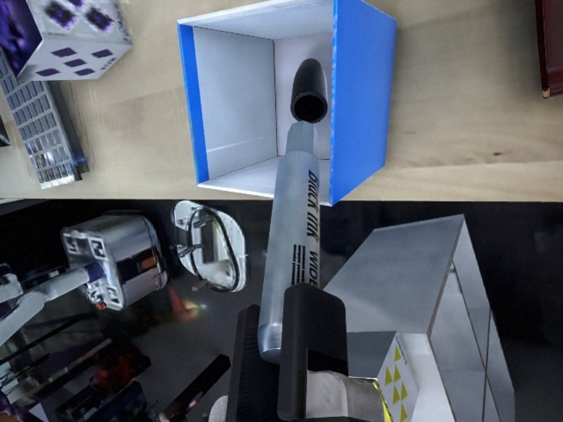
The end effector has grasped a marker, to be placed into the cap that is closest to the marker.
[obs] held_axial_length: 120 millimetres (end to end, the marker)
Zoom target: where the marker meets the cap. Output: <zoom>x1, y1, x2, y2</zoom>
<zoom>230, 70, 400, 240</zoom>
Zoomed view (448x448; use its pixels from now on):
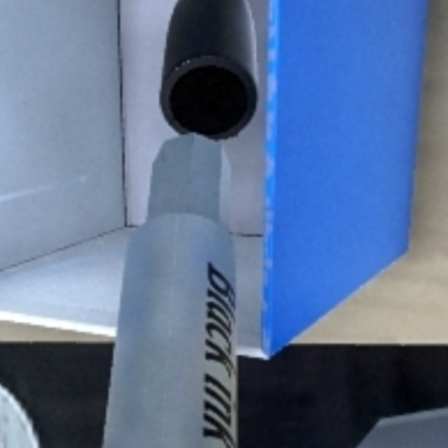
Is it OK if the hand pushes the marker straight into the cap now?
Not yet. Move the marker 3.0 mm to the right. Then slide it straight in.
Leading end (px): (191, 165)
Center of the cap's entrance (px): (208, 101)
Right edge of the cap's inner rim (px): (248, 102)
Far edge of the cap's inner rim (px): (206, 135)
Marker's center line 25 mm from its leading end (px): (186, 245)
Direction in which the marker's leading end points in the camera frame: [0.08, -0.76, 0.64]
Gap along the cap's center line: 22.7 mm
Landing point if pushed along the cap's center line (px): (195, 103)
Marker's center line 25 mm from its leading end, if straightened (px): (186, 245)
